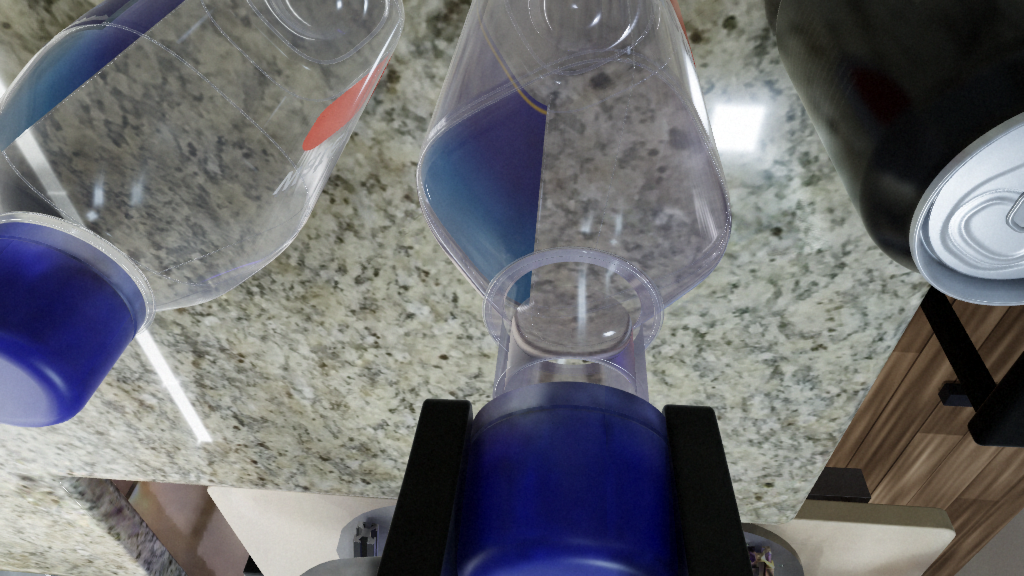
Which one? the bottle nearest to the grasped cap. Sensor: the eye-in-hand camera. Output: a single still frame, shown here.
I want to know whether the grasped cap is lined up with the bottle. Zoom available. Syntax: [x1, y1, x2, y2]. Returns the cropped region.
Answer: [370, 166, 780, 576]
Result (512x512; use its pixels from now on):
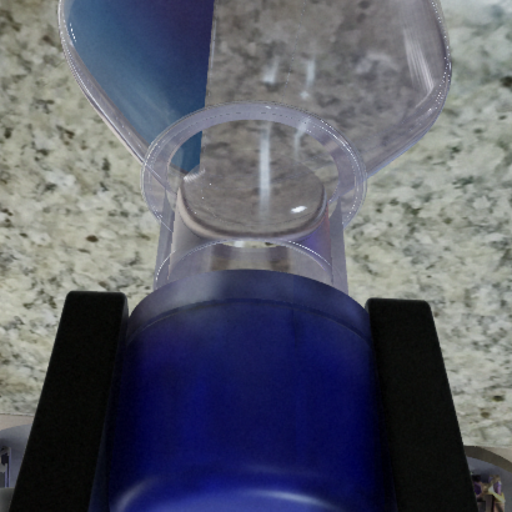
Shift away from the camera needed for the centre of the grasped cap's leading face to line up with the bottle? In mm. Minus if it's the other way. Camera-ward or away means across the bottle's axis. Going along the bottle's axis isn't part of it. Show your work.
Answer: Leading end at [250, 338], bottle at [249, 295]
Gap along the axis ≈ 6.9 mm
Pushed straight on, it lands at [251, 293]
Its miss has a component of 1.8 px towards the camera
Scale that way ≈ 4.68 px/mm
Offset = 1.8 / 4.68 = 0.4 mm
Answer: 0.4
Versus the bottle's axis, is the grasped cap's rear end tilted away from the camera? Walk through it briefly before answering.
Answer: If it were straight, the grasped cap would be seen about 56° from end-on
It's seen about 60° from end-on
Its rear end leans 60 - 56 = 4° away from the camera, so its leading end points towards the camera
Answer: yes
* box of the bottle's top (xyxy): [153, 230, 349, 350]
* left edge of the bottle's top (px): [151, 291]
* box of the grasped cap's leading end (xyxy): [126, 267, 377, 396]
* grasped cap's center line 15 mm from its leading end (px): [248, 459]
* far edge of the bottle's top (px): [248, 349]
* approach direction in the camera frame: [0.08, -0.69, 0.72]
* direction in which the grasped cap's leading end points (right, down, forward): [0.08, -0.73, 0.68]
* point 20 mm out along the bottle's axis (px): [245, 440]
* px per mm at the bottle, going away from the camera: 4.7
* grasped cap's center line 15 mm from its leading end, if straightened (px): [247, 455]
